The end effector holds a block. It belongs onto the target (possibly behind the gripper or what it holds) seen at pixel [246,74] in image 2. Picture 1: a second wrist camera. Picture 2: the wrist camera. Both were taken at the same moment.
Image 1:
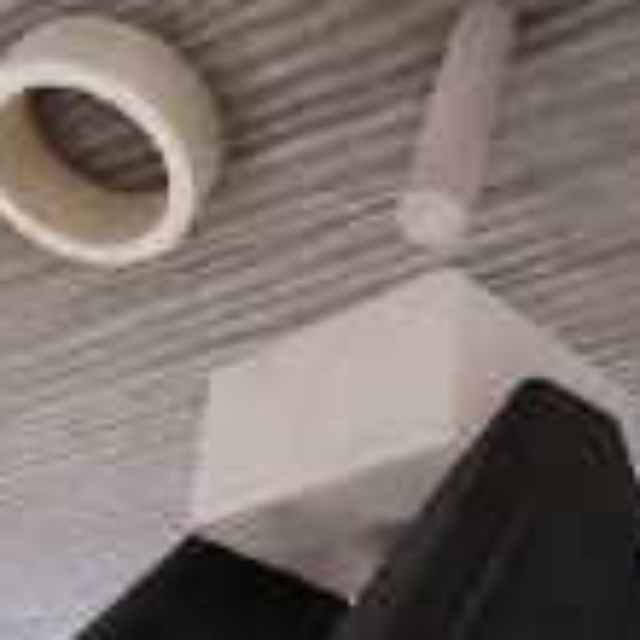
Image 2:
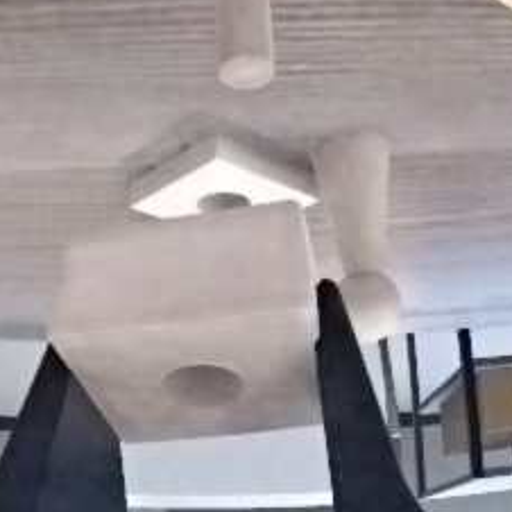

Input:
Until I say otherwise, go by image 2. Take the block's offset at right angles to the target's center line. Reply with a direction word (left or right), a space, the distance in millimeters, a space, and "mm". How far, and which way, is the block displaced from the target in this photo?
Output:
left 6.5 mm
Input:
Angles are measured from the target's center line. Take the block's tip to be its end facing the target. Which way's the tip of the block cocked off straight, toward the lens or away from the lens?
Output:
Away
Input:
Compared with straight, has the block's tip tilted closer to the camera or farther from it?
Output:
Farther from the camera.
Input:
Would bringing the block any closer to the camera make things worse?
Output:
No
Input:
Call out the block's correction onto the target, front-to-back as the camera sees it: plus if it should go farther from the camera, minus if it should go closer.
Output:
-2.5 mm
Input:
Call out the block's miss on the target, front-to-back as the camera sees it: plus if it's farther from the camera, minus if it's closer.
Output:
+2.5 mm
